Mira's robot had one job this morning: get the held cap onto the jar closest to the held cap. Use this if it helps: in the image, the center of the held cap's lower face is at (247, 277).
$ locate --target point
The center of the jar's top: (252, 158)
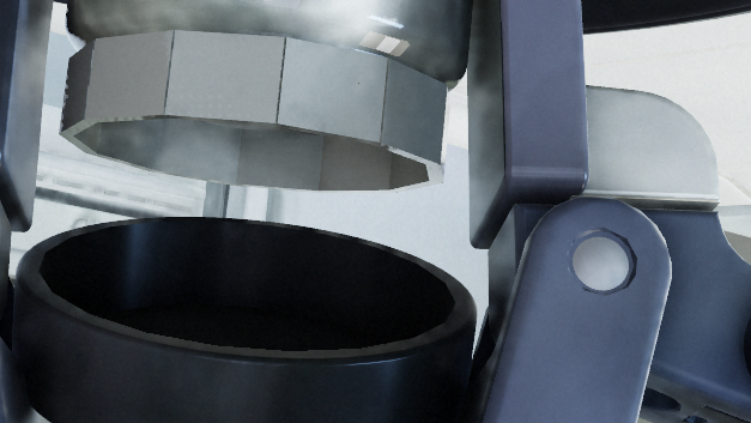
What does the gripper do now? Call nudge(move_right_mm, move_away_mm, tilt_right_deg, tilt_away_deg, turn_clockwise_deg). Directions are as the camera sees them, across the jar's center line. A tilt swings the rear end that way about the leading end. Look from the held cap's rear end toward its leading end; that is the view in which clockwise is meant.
nudge(-0.8, 1.9, -1, -22, 0)
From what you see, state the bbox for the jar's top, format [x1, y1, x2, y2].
[62, 115, 443, 193]
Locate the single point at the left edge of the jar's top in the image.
(61, 137)
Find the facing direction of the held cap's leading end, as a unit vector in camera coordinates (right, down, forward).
[0.08, -0.98, -0.20]
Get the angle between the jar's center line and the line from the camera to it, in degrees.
80
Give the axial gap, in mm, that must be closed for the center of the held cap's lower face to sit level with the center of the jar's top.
12.0 mm
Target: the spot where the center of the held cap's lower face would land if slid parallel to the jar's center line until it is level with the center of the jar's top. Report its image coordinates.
(260, 156)
